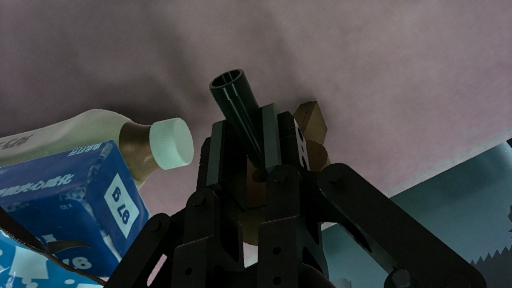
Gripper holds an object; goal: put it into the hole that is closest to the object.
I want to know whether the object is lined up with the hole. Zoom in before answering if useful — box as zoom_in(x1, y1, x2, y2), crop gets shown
zoom_in(180, 60, 370, 250)
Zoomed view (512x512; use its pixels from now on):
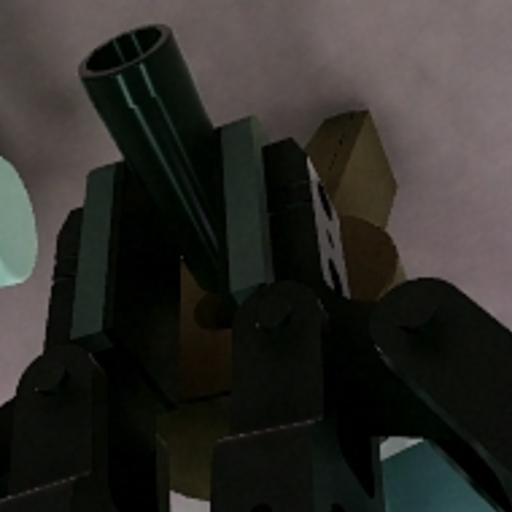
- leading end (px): [231, 269]
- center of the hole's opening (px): [241, 298]
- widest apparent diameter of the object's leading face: 75 px
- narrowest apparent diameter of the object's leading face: 39 px
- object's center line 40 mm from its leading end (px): [132, 68]
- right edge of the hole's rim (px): [290, 276]
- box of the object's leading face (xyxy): [196, 246, 266, 294]
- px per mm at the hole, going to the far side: 2.4
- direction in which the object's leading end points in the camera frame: [0.39, 0.79, 0.48]
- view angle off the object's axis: 58.6°
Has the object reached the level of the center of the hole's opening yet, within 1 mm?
no
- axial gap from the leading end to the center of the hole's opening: 12.7 mm
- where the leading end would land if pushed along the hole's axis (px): [258, 329]
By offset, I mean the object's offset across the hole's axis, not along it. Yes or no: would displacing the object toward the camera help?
No
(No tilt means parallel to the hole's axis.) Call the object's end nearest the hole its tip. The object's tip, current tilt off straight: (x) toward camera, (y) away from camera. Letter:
y
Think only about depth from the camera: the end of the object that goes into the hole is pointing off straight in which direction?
Away from the camera
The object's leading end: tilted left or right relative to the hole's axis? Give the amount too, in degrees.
right, 1.4°
